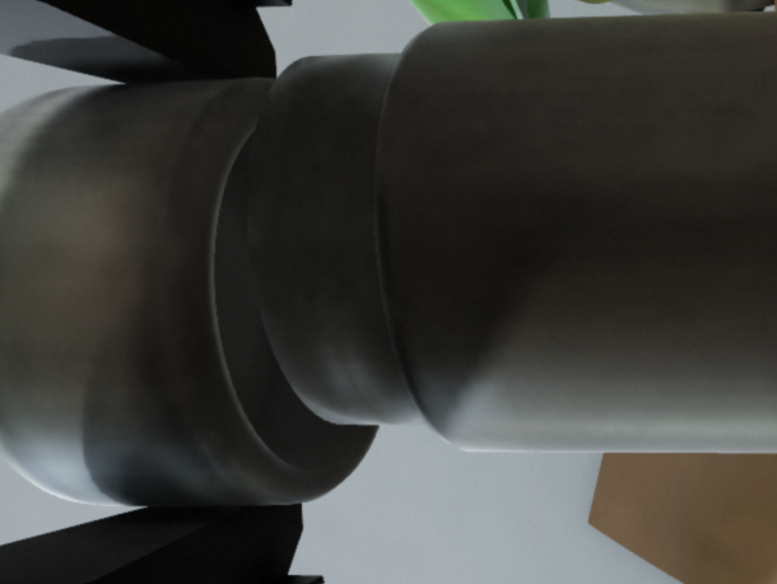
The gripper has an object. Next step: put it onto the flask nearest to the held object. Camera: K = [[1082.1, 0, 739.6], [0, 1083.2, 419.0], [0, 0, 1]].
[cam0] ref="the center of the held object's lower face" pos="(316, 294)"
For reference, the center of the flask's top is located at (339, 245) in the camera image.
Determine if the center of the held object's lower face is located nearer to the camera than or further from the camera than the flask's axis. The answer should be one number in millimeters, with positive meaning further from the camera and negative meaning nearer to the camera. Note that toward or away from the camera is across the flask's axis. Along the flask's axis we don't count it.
-2.9
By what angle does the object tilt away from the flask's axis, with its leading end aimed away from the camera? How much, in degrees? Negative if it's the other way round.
0
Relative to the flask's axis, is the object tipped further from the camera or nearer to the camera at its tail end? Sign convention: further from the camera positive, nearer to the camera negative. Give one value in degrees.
0
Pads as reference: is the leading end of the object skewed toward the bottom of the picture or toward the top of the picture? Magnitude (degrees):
up, 1°
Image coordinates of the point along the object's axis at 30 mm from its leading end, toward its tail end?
(126, 298)
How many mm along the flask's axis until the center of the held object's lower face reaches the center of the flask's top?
2.8 mm
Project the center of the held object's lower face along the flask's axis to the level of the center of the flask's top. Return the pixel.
(334, 294)
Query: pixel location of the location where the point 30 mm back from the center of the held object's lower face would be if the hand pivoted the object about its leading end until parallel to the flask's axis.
(125, 297)
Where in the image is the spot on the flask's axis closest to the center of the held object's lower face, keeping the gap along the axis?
(321, 245)
